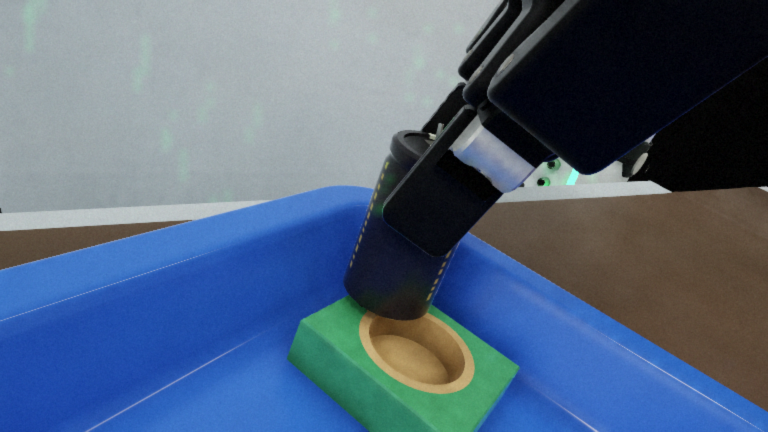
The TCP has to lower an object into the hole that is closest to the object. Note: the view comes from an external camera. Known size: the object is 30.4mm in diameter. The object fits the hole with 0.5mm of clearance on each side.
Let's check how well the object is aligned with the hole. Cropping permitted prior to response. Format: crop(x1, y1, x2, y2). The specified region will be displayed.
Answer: crop(240, 132, 540, 432)
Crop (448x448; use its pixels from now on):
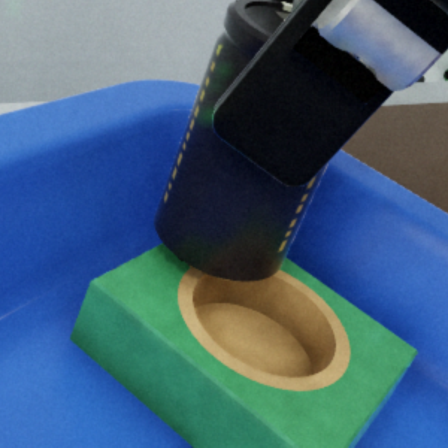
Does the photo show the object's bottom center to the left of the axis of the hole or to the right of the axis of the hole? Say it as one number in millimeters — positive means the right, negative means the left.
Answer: -16
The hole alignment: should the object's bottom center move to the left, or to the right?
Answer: right
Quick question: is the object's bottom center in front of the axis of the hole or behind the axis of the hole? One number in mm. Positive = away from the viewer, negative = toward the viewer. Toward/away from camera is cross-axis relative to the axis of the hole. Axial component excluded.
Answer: 14
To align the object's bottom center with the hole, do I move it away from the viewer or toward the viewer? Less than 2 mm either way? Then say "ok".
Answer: toward
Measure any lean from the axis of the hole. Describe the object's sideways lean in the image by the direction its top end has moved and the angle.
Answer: Left, 1.5°
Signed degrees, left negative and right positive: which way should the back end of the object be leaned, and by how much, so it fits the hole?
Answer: +1.5°
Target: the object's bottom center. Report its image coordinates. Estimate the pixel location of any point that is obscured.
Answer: [218, 238]
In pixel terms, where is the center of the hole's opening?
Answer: [264, 317]
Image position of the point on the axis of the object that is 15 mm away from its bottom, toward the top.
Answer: [240, 183]
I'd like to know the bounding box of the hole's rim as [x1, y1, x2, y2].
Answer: [192, 266, 335, 376]
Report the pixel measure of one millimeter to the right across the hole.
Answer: 4.9
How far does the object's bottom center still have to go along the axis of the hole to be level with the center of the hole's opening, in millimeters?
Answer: 3 mm
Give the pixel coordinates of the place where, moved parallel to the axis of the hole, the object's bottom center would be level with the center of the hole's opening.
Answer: [213, 249]
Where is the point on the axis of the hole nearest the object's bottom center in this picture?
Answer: [270, 306]
